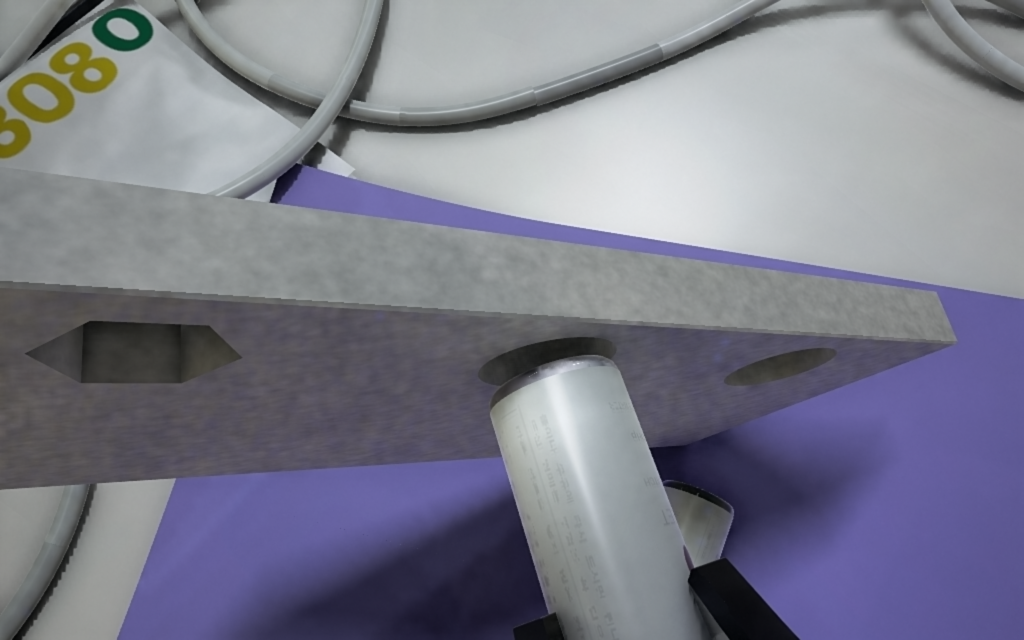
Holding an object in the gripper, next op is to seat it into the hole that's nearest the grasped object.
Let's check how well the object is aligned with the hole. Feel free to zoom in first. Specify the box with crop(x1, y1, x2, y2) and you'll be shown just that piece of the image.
crop(420, 200, 860, 640)
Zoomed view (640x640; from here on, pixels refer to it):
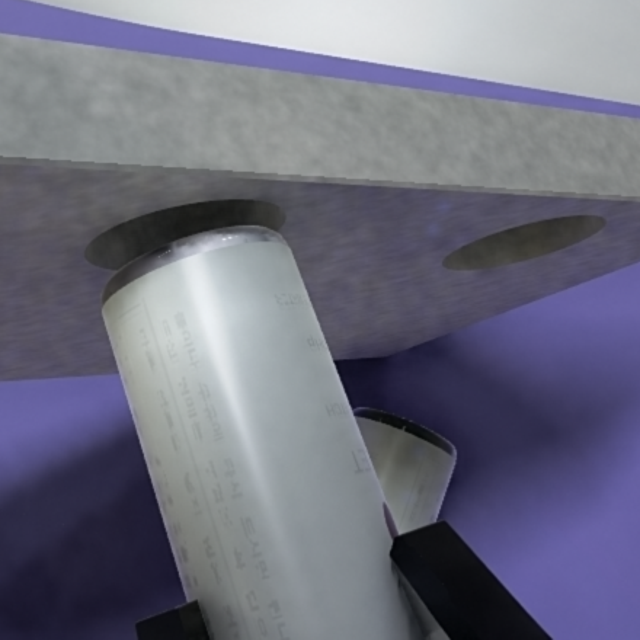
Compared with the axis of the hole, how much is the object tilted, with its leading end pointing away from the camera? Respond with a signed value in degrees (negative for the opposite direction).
1
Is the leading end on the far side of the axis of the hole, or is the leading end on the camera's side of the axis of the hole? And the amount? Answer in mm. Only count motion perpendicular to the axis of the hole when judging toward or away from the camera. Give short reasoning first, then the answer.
Leading end at (189, 262), hole at (185, 238)
Gap along the axis ≈ 3.0 mm
Pushed straight in, it lands at (185, 239)
Its miss has a component of 1.5 px away from the camera
Scale that way ≈ 2.38 px/mm
Offset = 1.5 / 2.38 = 0.6 mm
Final answer: Far side, 0.6 mm
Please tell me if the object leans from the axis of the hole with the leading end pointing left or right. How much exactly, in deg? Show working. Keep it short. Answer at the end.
Leading end at (189, 262)
30 mm back along its center line: (273, 510)
If it were straight, that would be at (242, 518)
The difference has a component of 31.9 px right
At about 9.04 px/mm, that's 31.9 / 9.04 = 3.5 mm
Its rear end leans asin(3.5 / 30) = 7° that way, so its leading end points left
Final answer: Left, 7 deg
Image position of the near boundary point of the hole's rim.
(178, 205)
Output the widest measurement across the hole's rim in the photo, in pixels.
206 px
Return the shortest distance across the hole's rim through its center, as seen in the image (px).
60 px
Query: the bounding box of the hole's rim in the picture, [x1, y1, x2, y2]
[84, 199, 286, 271]
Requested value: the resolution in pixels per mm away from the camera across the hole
2.4
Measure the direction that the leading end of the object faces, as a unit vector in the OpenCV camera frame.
[-0.29, -0.88, 0.38]
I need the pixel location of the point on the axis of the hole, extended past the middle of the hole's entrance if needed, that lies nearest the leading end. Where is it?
(190, 261)
